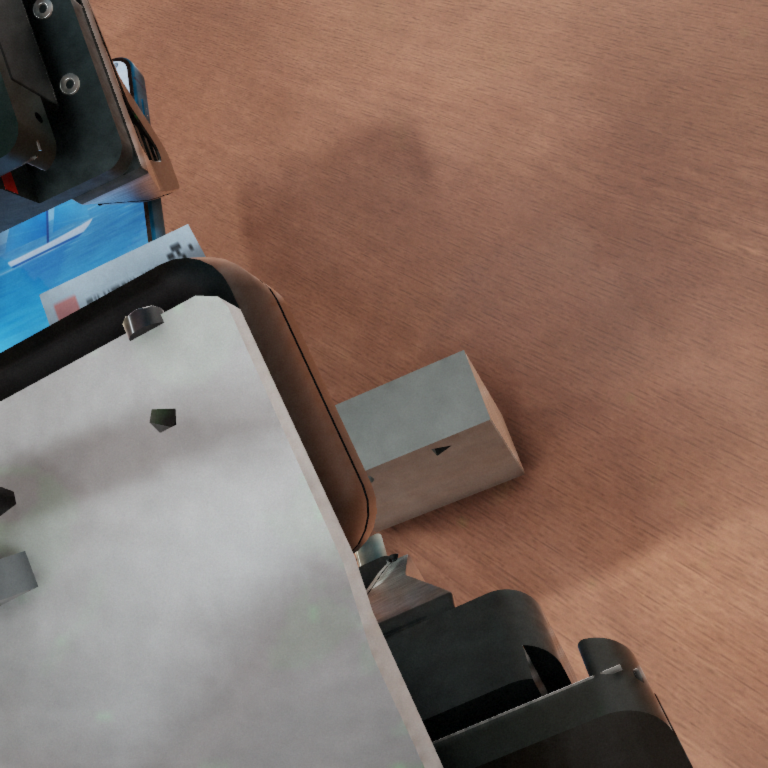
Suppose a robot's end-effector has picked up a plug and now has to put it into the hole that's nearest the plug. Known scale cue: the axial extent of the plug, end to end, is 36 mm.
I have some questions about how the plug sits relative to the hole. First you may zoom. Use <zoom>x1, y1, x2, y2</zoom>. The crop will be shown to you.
<zoom>280, 440, 450, 610</zoom>
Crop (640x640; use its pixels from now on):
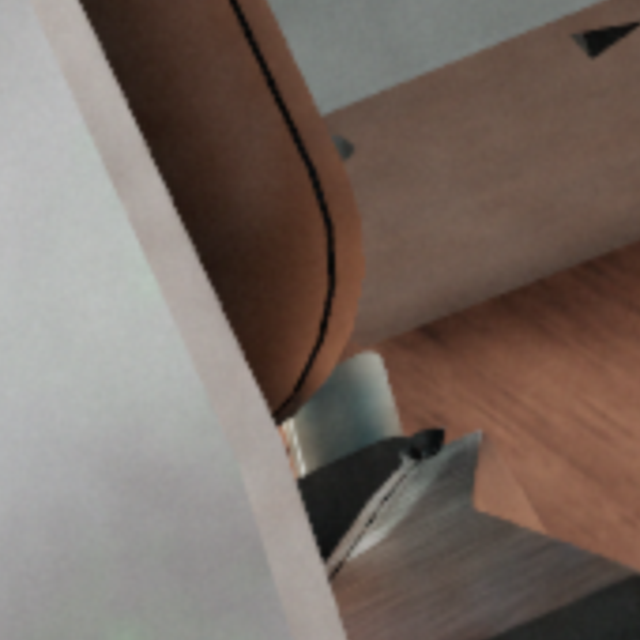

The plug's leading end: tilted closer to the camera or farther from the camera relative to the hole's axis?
Farther

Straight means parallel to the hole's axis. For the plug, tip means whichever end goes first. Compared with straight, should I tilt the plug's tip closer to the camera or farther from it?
Closer to the camera.

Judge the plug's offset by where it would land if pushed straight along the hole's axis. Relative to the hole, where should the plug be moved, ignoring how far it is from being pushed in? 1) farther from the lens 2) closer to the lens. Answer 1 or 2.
2
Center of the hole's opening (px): [276, 171]
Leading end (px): [328, 376]
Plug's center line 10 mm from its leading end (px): [361, 497]
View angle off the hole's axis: 68.6 degrees
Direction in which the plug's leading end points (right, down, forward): [-0.25, -0.72, 0.65]
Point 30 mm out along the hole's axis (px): [384, 562]
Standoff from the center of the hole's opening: 15 mm
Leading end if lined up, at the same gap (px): [330, 365]
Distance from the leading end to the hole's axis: 2 mm
